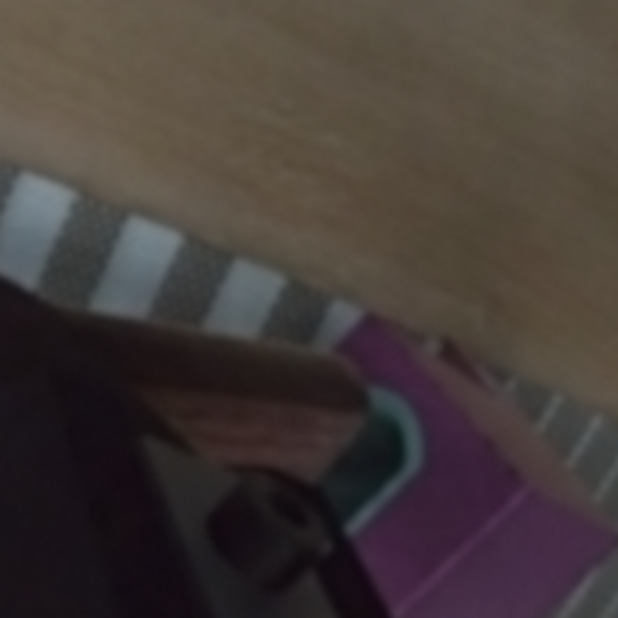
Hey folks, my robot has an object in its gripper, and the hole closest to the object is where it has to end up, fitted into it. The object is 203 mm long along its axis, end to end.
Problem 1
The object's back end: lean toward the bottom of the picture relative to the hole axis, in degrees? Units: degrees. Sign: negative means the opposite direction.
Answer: 8

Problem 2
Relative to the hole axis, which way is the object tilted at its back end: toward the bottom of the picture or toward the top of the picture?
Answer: down

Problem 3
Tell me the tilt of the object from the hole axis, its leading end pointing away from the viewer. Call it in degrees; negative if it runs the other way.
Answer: 4

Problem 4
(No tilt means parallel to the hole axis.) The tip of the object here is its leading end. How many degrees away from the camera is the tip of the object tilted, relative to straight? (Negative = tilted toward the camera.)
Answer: 4°

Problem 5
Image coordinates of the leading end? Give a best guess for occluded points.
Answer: (317, 422)

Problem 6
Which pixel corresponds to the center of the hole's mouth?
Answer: (342, 468)

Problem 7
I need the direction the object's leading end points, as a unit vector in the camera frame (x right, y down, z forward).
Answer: [0.52, 0.08, 0.85]

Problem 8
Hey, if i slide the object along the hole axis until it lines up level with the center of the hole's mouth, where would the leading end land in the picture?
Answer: (348, 436)

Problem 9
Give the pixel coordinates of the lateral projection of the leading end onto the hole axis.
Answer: (310, 456)

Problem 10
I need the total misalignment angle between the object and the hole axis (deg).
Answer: 9°
